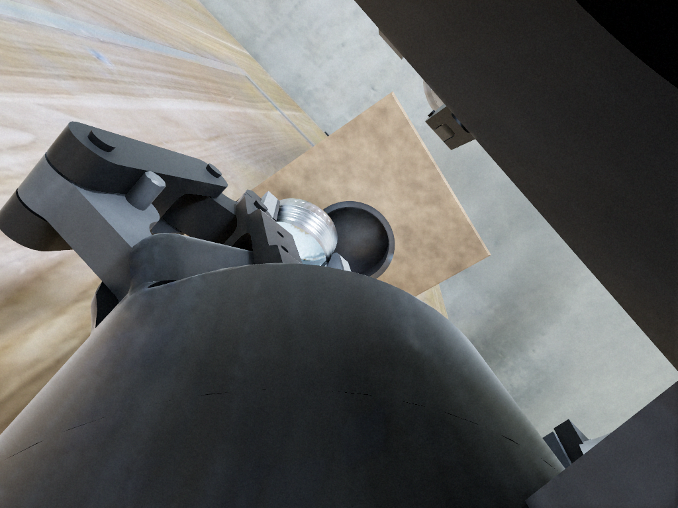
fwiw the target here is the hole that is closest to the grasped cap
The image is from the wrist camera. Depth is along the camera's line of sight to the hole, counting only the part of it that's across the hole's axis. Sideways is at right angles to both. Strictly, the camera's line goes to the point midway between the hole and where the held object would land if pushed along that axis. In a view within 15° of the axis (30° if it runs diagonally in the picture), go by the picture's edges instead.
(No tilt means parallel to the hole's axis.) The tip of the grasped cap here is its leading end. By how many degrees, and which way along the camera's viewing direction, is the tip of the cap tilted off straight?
24° toward the camera
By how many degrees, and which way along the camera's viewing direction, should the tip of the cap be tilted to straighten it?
24° away from the camera
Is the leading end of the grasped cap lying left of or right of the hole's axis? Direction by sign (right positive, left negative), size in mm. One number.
-23
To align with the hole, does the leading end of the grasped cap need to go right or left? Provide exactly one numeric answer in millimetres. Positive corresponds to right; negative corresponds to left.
23
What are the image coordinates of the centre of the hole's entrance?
(350, 244)
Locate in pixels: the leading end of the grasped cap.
(300, 230)
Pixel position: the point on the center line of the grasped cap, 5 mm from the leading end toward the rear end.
(297, 236)
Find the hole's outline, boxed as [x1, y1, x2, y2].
[312, 207, 388, 280]
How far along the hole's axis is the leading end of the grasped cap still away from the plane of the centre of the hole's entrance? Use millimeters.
7 mm
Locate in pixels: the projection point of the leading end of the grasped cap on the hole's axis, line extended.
(348, 249)
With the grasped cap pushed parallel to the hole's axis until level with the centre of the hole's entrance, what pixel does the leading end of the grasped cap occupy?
(303, 226)
